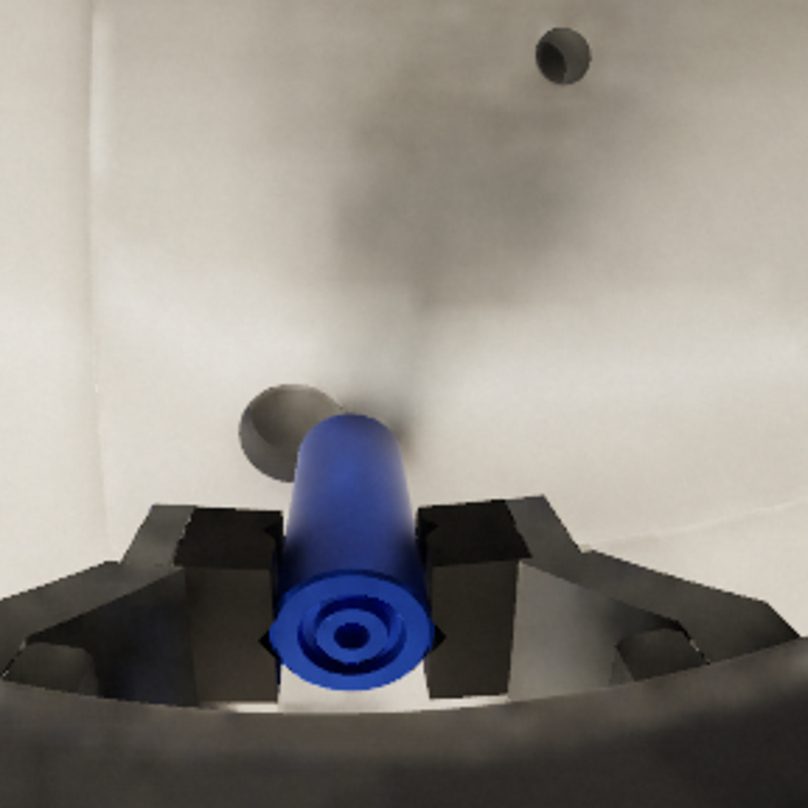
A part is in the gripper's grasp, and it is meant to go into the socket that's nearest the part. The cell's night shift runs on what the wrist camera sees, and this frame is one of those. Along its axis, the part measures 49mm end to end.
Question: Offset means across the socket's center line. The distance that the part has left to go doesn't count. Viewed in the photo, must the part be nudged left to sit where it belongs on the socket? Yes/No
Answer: Yes

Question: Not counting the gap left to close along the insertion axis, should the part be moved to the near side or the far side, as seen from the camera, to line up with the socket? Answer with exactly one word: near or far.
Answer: near
